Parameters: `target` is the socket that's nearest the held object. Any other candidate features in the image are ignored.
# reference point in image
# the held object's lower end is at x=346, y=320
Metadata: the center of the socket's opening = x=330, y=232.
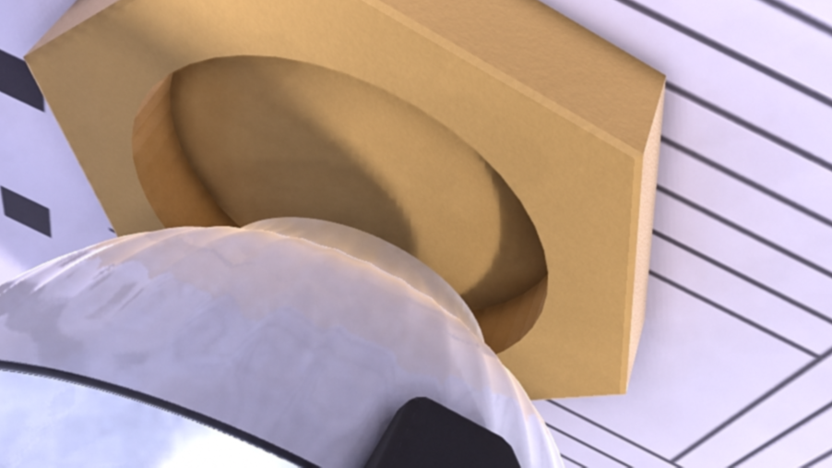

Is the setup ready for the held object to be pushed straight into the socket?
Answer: Not yet. Tilt the held object's tail end 3° to the far side, pivoting on its leading end. Move the held object 10.1 mm left and 7.2 mm to the near side. Then guide it straight in.

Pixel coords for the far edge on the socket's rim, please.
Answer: x=286, y=327

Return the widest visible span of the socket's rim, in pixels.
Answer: 451 px

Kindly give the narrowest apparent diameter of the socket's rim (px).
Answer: 255 px

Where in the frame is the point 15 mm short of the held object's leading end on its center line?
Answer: x=315, y=385

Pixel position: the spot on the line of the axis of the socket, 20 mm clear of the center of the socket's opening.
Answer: x=285, y=315

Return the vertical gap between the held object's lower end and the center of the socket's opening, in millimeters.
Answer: 11.3 mm

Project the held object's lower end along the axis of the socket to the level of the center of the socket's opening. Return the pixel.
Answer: x=368, y=274

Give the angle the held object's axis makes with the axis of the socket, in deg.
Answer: 3°
